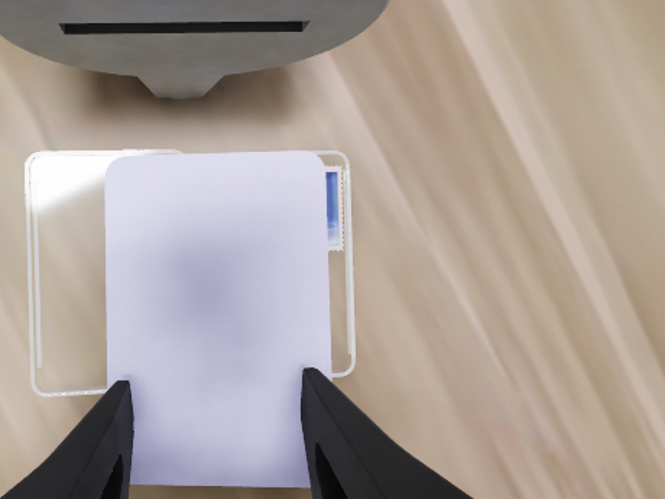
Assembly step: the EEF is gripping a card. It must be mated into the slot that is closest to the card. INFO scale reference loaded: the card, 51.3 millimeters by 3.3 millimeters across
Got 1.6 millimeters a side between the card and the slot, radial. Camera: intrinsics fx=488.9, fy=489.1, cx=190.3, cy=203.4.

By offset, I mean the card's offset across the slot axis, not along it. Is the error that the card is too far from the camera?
Yes

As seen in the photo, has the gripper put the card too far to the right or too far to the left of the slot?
It has put it too far to the right.

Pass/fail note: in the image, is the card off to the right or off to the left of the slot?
Off to the right

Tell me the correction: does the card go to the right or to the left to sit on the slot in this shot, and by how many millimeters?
To the left, 5.6 millimeters

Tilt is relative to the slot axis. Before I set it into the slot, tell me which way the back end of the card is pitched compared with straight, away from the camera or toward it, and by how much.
Toward the camera by 2°

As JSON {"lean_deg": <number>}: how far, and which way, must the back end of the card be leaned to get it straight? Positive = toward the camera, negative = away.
{"lean_deg": -2}
